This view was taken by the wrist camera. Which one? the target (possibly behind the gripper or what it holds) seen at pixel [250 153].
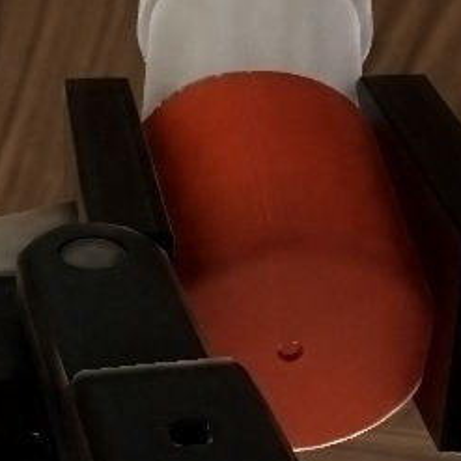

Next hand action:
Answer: Tilt the grasped cap's tail end 9° left and 8° farther from the camera, pivoting on its leading end. Then push it straight on.
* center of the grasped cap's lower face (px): (248, 178)
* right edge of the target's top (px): (366, 156)
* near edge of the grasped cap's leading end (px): (246, 69)
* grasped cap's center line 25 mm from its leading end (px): (288, 345)
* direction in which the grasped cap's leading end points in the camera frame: [0.04, -0.56, 0.83]
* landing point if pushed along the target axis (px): (248, 151)
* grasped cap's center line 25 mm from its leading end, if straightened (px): (245, 373)
